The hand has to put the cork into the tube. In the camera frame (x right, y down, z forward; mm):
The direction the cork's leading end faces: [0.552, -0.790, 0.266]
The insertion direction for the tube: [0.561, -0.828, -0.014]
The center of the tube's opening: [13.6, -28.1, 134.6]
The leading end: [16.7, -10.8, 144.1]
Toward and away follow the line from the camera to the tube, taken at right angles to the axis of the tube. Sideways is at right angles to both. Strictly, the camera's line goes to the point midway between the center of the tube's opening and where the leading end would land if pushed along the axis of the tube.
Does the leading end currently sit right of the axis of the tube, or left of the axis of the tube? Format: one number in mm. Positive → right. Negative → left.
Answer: +12
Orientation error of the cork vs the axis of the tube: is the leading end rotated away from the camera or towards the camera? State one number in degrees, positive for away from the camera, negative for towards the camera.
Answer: +16
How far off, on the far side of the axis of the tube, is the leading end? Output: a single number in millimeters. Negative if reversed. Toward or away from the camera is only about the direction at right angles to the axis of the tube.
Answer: +10
